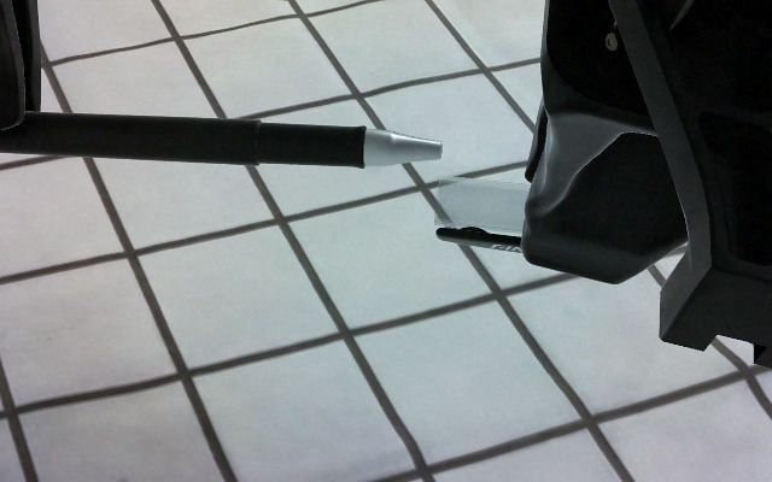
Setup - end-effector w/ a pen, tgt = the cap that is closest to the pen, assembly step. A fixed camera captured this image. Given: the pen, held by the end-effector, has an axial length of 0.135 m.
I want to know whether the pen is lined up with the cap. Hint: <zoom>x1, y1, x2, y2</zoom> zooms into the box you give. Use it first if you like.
<zoom>250, 60, 510, 320</zoom>
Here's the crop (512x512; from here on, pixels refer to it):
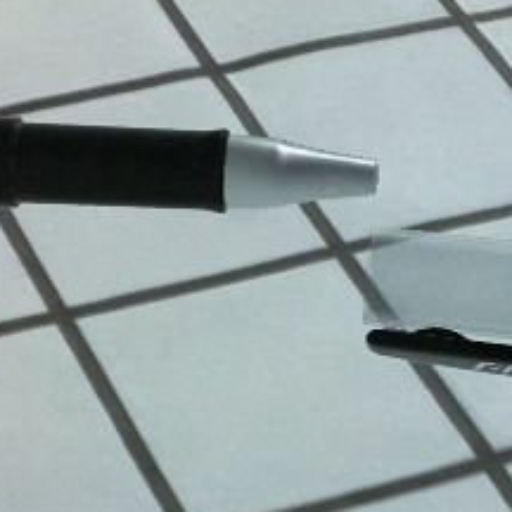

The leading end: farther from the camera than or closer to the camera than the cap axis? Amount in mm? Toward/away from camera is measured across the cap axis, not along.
Unclear from this view: somewhere between 3.0 mm farther and 21.0 mm farther. I'd look again from closer, or from another side.

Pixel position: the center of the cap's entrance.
[368, 275]

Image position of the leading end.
[377, 177]

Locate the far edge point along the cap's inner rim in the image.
[370, 275]

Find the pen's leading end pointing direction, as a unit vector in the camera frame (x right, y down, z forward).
[1.00, 0.05, -0.08]

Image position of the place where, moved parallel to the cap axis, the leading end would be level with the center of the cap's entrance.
[382, 178]

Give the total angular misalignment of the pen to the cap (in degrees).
3.0
